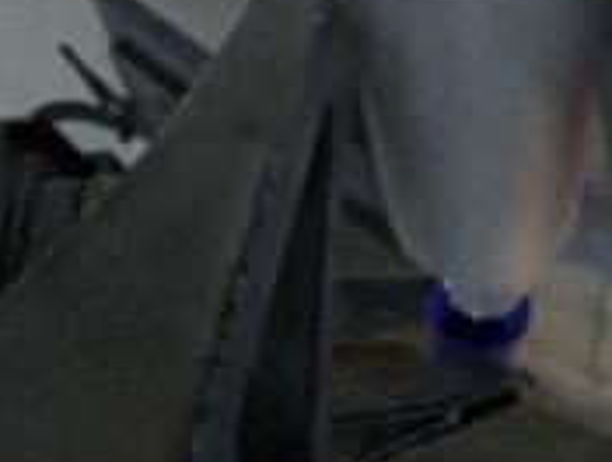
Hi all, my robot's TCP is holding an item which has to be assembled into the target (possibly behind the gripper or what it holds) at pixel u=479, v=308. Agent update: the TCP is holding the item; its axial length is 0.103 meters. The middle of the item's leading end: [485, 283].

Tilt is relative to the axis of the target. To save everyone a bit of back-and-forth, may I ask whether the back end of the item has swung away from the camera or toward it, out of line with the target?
Toward

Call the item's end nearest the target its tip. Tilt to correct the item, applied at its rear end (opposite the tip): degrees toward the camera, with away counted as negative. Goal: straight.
-5°

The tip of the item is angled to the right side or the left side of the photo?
It is angled to the right side.
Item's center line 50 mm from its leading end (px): [477, 149]
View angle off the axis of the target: 24 degrees
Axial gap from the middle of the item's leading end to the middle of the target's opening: 10.2 mm
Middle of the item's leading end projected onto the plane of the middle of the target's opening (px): [481, 305]
